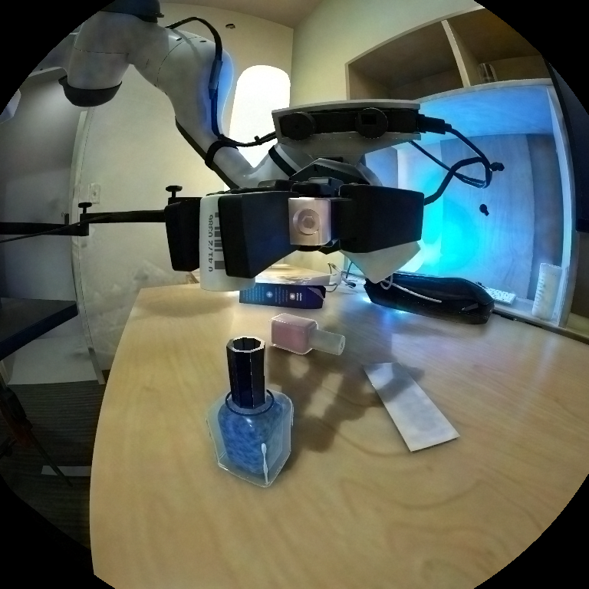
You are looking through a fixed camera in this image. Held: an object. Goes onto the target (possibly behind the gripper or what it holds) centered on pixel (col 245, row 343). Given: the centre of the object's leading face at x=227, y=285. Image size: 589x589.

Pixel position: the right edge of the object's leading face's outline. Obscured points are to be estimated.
x=255, y=284
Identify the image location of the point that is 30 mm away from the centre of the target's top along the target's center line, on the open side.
x=243, y=254
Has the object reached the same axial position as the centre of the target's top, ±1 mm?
No
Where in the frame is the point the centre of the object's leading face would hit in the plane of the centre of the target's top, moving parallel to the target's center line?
x=230, y=343
